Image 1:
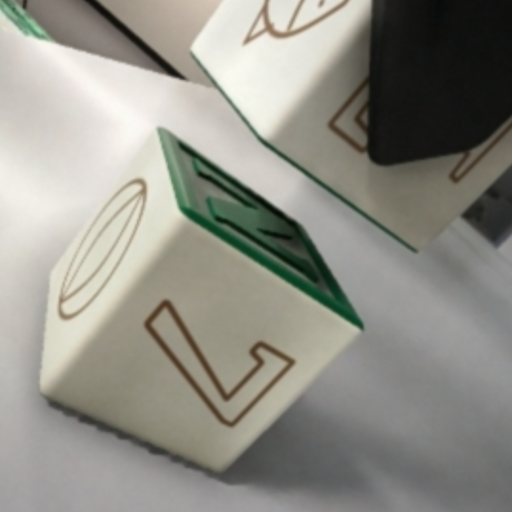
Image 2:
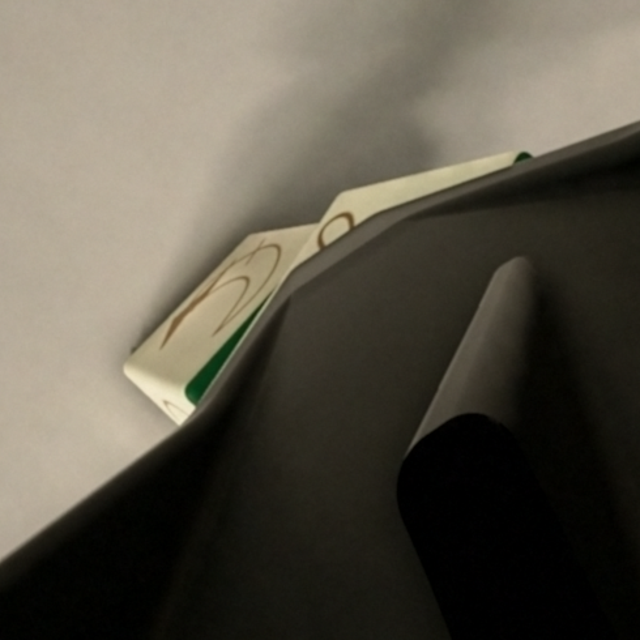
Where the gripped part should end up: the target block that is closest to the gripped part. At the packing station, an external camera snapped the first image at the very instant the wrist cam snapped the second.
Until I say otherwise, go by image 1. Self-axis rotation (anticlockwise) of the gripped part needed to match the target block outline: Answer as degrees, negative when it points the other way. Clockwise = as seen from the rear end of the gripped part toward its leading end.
-9.0

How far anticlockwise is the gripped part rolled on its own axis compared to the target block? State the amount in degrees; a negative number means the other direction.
9.0

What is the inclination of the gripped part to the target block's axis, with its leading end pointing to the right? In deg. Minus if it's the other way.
0.2

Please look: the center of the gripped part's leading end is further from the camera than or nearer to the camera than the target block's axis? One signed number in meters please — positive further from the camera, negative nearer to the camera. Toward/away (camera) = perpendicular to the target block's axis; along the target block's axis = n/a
0.0030

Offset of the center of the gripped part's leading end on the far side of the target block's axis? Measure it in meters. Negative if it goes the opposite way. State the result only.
0.0030
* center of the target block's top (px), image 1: (257, 218)
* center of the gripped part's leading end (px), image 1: (298, 151)
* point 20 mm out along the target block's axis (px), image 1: (362, 94)
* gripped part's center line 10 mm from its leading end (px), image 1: (351, 88)
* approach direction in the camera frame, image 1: [-0.61, 0.70, 0.37]
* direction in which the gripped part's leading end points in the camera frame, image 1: [-0.61, 0.71, 0.37]
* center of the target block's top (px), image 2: (340, 379)
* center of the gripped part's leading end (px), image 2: (365, 369)
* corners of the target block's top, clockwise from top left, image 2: (340, 215), (468, 369), (341, 550), (177, 393)
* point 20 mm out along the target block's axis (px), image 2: (436, 400)
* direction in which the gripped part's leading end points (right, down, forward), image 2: [-0.53, 0.08, 0.85]
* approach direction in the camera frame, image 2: [-0.53, 0.08, 0.84]
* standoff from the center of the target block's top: 0.0097 m
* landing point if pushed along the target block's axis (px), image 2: (324, 362)
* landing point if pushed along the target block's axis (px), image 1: (251, 207)

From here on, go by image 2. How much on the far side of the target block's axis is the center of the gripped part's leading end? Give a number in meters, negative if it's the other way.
-0.0029
